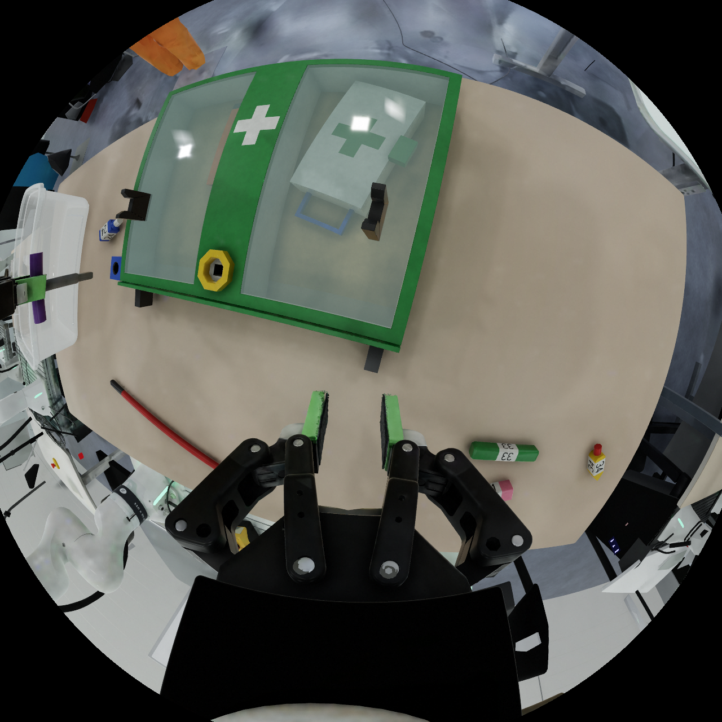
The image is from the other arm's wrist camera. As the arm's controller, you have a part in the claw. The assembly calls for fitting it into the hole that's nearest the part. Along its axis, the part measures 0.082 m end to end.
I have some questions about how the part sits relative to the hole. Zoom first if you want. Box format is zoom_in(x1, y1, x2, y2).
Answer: zoom_in(50, 230, 150, 330)
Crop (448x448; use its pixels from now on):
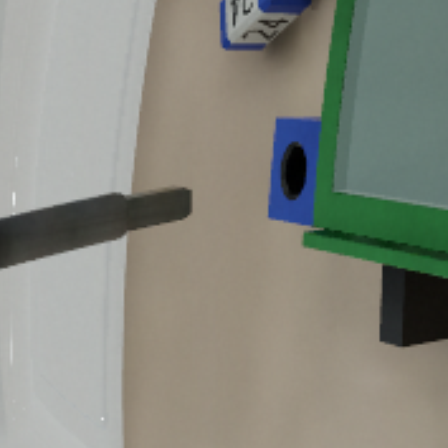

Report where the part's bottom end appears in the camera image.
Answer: (187, 200)

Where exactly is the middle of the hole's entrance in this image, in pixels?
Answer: (293, 171)

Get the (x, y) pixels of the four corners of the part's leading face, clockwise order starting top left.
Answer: (182, 185), (192, 187), (193, 215), (182, 213)

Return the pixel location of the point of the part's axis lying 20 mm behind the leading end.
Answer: (124, 213)

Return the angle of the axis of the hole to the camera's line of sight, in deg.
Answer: 60

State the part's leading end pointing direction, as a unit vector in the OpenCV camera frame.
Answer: [0.16, -0.35, 0.92]

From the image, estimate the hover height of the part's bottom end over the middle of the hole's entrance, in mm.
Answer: 34.9

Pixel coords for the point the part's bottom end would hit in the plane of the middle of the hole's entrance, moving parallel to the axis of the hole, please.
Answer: (290, 190)

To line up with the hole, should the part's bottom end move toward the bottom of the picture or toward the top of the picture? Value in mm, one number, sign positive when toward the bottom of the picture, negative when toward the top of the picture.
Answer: -5.2

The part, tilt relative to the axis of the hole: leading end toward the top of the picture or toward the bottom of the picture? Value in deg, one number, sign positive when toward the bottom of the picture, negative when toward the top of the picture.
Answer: -4

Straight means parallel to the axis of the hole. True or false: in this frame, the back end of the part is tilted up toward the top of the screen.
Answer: False
